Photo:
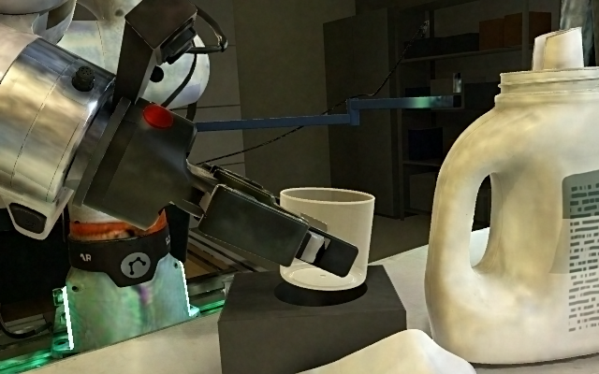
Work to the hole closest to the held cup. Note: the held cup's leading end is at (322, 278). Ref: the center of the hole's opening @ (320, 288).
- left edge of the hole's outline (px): (273, 291)
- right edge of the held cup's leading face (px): (363, 280)
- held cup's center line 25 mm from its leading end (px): (324, 243)
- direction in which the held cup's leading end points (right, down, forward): [-0.05, 0.99, 0.13]
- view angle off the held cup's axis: 73.0 degrees
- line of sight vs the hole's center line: 70.0 degrees
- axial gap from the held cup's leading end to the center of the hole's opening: 5.7 mm
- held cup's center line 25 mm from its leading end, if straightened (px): (320, 243)
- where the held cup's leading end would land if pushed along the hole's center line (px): (323, 286)
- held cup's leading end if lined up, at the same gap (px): (319, 280)
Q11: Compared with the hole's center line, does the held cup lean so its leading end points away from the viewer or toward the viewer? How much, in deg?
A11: 1.8 degrees toward
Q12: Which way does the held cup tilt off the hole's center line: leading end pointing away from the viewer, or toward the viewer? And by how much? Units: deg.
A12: 1.8 degrees toward
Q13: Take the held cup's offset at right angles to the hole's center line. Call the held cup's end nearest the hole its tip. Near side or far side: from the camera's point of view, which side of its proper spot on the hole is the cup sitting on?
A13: Far side
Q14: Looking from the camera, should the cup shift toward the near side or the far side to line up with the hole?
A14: Near side
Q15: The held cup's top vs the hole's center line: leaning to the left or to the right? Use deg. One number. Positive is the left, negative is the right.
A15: -6.2
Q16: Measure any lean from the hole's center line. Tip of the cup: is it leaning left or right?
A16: Left.
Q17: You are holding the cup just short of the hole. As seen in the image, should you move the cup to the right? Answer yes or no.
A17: No
